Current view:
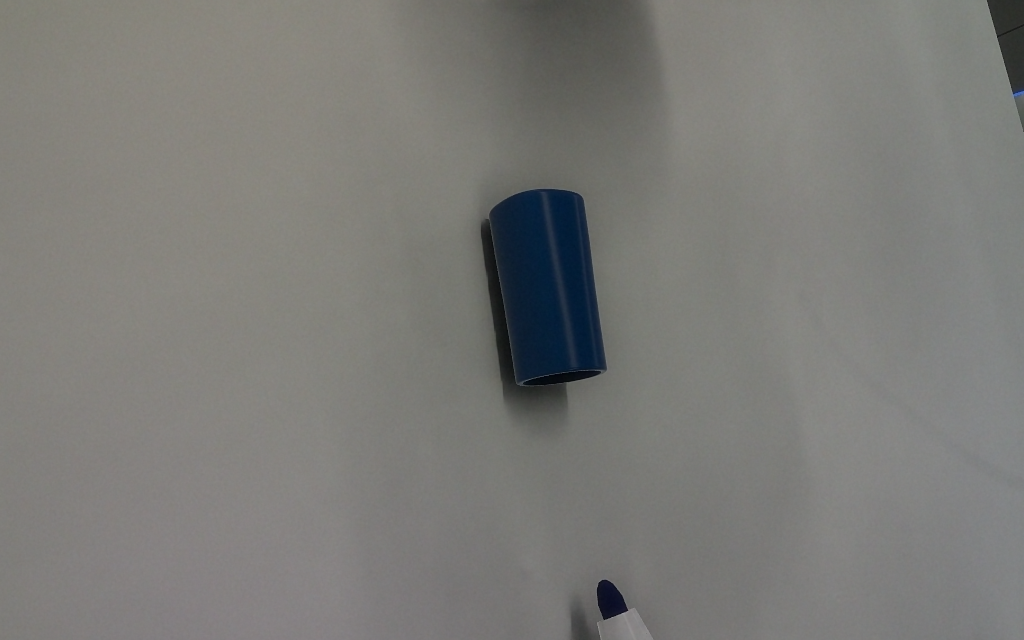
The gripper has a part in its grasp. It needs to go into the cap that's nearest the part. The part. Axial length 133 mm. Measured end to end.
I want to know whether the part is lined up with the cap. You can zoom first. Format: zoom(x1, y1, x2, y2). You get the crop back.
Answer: zoom(460, 300, 800, 640)
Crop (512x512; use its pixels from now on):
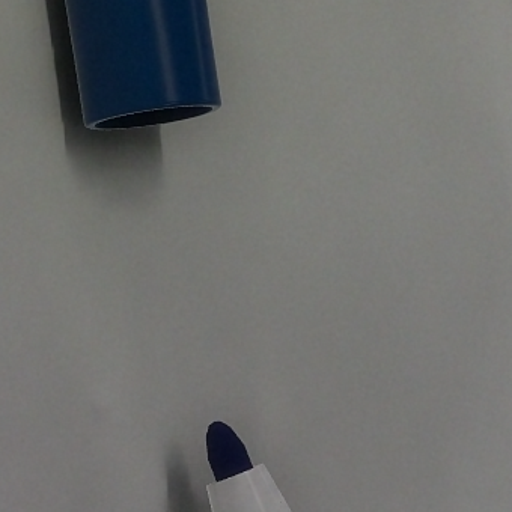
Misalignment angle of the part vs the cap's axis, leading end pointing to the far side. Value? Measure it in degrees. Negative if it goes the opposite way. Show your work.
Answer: If it were straight, the part would be seen about 97° from end-on
It's seen about 90° from end-on
Its back end leans 97 - 90 = 7° to the near side, so its leading end points to the far side
Answer: 7
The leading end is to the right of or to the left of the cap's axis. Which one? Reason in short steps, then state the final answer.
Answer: Leading end at (214, 421), cap at (153, 117)
Gap along the axis ≈ 34.6 mm
Pushed straight in, it lands at (167, 116)
Its miss has a component of 14.1 px right
Scale that way ≈ 8.56 px/mm
Offset = 14.1 / 8.56 = 1.6 mm
Answer: Right
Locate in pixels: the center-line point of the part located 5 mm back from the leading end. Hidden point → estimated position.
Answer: (231, 465)
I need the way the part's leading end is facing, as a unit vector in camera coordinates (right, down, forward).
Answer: [-0.35, -0.88, 0.32]
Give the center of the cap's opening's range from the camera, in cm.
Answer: 14.7 cm
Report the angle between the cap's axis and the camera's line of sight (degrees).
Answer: 83
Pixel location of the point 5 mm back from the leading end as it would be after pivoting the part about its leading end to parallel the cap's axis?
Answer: (221, 467)
